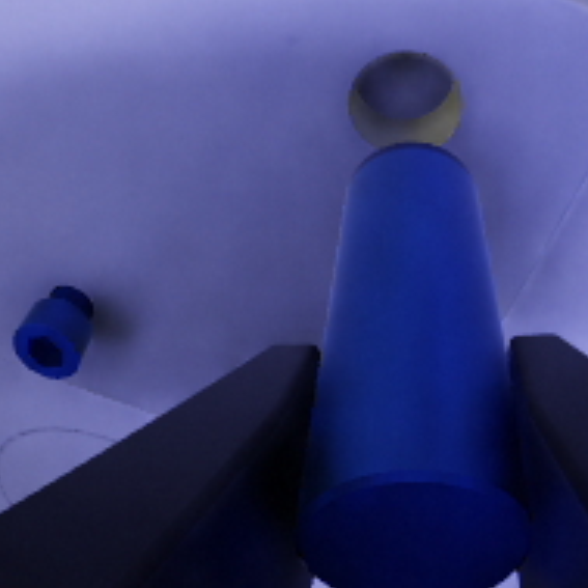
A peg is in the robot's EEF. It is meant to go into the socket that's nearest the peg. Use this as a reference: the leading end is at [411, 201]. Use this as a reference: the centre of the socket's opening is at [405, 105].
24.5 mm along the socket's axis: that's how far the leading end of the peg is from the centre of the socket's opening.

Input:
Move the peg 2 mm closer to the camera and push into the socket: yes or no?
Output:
Yes. It's already straight, so go ahead.

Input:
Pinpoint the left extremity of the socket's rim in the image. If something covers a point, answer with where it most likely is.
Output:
[348, 108]

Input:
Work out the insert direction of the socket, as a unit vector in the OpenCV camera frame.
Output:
[0.06, -0.48, 0.88]

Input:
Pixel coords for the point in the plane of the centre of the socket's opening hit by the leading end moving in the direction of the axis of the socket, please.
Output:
[408, 121]

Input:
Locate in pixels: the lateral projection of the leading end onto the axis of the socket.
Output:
[407, 182]

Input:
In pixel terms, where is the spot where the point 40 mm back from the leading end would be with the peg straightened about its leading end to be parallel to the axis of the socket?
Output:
[418, 456]
